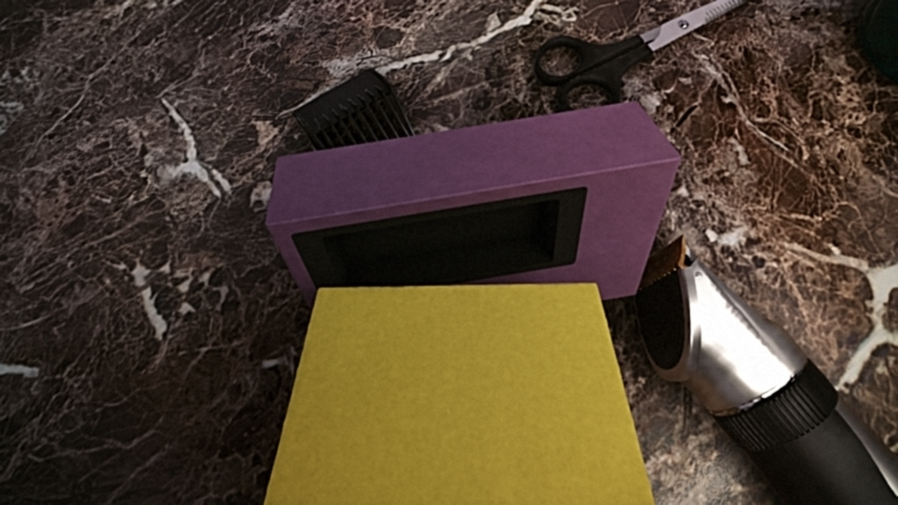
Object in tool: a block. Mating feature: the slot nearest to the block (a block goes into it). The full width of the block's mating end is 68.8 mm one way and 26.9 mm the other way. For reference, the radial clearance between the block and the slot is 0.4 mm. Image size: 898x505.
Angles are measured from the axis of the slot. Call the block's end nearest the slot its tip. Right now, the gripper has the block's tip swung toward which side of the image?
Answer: Right
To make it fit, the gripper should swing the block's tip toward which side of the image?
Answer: Left
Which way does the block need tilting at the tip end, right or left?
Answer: Left
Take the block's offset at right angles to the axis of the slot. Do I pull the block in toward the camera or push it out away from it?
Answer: Push it out away from the camera, 3 mm.
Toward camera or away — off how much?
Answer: 3 mm toward the camera.
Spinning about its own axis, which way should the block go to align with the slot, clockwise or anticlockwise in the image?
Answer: It should go anticlockwise.
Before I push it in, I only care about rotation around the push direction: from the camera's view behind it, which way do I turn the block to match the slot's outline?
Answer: Counterclockwise
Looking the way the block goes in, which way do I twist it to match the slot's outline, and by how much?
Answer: Counterclockwise, 3°
